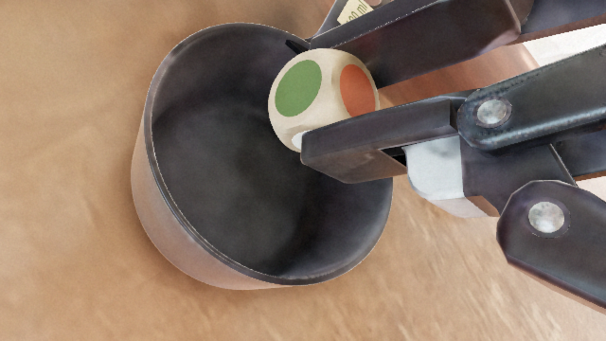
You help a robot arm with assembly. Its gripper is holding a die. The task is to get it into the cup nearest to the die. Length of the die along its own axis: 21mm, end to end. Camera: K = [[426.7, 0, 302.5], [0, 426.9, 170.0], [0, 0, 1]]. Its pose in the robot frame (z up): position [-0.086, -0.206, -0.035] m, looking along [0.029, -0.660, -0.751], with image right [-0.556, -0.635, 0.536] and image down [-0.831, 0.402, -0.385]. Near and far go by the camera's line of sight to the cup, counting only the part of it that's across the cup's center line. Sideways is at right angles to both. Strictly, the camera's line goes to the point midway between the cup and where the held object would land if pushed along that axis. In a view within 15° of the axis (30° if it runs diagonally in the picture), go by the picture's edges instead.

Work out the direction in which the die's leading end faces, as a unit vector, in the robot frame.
[0.30, 0.11, -0.95]

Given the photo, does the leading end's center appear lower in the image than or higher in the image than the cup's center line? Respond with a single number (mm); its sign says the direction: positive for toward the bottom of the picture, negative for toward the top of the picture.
-4.0

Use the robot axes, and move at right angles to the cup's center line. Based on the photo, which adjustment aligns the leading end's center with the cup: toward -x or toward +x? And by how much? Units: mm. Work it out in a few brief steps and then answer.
Move toward the bottom of the picture ≈ 4.0 mm, along [-0.98, -0.18, 0.00]
Move further from the camera ≈ 1.7 mm, along [0.18, -0.98, 0.00]
x: 4.0 × -0.98 + 1.7 × 0.18 = -3.6 mm
Final answer: -x, 3.6 mm

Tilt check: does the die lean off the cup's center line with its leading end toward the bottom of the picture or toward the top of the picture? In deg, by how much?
Up, 18 degrees

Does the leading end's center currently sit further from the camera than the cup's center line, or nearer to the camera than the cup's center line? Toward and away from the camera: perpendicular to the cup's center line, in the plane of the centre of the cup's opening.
Nearer

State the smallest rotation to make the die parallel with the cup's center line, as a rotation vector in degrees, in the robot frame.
[-6, 17, 0]

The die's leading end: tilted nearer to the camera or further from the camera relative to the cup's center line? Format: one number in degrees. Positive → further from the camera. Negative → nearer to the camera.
-3

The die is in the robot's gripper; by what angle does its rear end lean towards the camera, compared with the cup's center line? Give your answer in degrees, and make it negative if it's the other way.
-3
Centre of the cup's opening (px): (288, 139)
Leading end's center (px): (294, 115)
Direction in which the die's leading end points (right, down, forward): [-0.74, 0.16, 0.65]
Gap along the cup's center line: 10.3 mm
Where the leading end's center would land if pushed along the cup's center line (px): (275, 132)
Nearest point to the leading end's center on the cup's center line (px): (306, 123)
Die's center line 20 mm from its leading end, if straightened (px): (337, 75)
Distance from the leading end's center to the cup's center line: 4.3 mm
